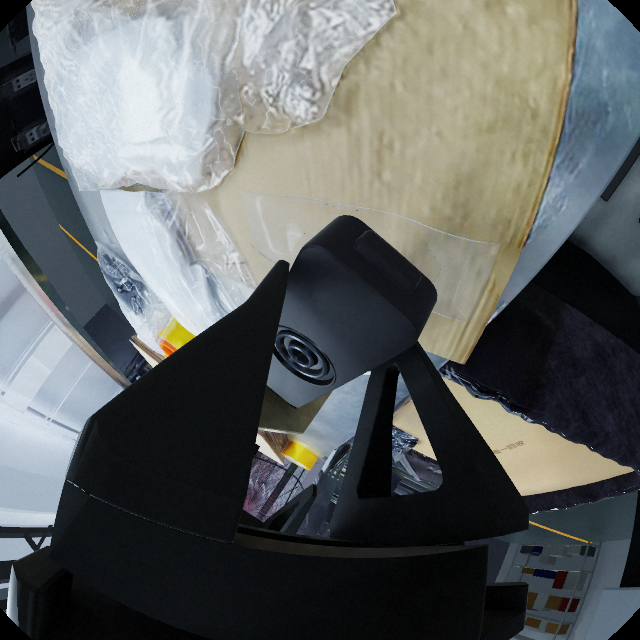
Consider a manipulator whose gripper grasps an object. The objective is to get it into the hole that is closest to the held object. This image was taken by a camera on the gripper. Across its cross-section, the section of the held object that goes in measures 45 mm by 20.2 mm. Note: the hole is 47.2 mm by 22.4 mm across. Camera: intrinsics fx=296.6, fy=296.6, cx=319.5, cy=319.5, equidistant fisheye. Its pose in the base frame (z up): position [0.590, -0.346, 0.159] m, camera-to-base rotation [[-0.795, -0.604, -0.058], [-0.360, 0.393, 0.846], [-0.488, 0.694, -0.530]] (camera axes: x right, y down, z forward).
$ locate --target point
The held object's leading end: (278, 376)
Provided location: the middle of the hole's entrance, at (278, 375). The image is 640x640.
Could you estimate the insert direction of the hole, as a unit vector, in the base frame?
[0.00, 1.00, 0.00]
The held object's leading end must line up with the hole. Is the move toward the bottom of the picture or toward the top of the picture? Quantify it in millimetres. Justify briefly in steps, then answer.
Leading end at (278, 376), hole at (278, 375)
Gap along the axis ≈ 7.1 mm
Pushed straight in, it lands at (276, 378)
Its miss has a component of 3.8 px toward the bottom of the picture
Scale that way ≈ 1.44 px/mm
Offset = 3.8 / 1.44 = 2.6 mm
So: up, 2.6 mm
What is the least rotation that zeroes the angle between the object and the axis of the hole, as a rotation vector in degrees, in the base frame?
[-1, 0, -1]
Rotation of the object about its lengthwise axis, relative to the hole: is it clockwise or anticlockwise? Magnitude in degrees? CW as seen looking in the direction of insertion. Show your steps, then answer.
Across its leading end, its midline runs from (256, 357) to (300, 395)
Matched to the hole, that would run from (256, 358) to (301, 394)
So it's rolled about 1° clockwise
So: clockwise, 1 deg
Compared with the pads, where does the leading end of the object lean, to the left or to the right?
right
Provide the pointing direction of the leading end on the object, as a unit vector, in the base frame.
[-0.01, 1.00, 0.01]
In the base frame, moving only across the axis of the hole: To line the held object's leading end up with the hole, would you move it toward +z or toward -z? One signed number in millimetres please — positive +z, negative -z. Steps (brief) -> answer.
Move to the right ≈ 1.6 mm, along [-0.85, 0.00, -0.52]
Move toward the bottom of the picture ≈ -2.7 mm, along [-0.52, 0.00, 0.85]
z: 1.6 × -0.52 + -2.7 × 0.85 = -3.1 mm
So: -3.1
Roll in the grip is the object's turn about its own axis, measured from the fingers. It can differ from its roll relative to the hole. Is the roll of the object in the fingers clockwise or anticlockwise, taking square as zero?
clockwise
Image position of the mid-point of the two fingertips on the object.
(340, 304)
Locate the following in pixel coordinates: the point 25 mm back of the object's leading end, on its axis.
(288, 366)
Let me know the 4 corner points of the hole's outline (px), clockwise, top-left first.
(262, 341), (314, 385), (296, 410), (241, 364)
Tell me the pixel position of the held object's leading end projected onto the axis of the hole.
(281, 372)
